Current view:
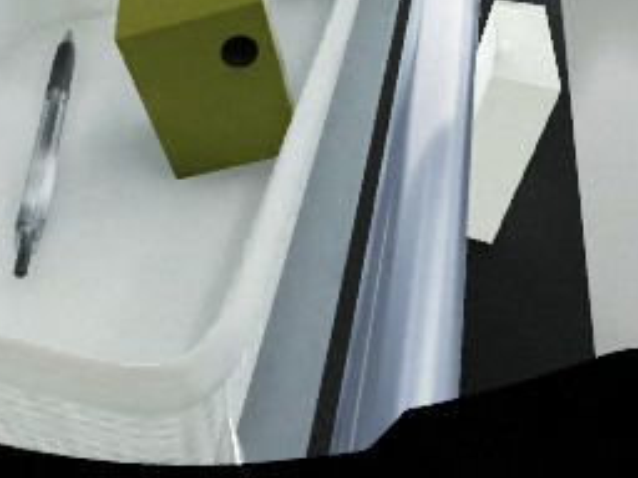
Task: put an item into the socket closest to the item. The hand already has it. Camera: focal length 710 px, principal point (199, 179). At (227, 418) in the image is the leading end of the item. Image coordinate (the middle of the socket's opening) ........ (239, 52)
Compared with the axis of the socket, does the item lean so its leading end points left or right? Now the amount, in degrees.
Unclear from this view: somewhere between 27 degrees left and 4 degrees right. I'd look again from closer, or from another side.
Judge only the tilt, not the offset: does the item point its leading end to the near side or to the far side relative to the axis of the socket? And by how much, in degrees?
Hard to tell from this view: probably between 17 degrees to the near side and 14 degrees to the far side. A closer look or another angle would help.
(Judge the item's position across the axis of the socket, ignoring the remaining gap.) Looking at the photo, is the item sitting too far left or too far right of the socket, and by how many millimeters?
Too far left, 9 mm
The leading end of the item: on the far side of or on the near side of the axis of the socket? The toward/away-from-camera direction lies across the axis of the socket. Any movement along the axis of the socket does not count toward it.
Far side
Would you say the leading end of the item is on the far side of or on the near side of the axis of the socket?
Far side
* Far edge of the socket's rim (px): (240, 68)
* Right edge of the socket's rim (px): (258, 50)
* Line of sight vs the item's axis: 63 degrees
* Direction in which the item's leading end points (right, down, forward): [-0.02, -0.69, 0.72]
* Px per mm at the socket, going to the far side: 2.8
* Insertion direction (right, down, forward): [-0.02, -0.69, 0.73]
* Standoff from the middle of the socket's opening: 0.116 m
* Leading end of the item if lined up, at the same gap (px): (275, 399)
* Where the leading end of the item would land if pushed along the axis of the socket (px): (210, 71)
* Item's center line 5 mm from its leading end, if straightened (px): (228, 443)
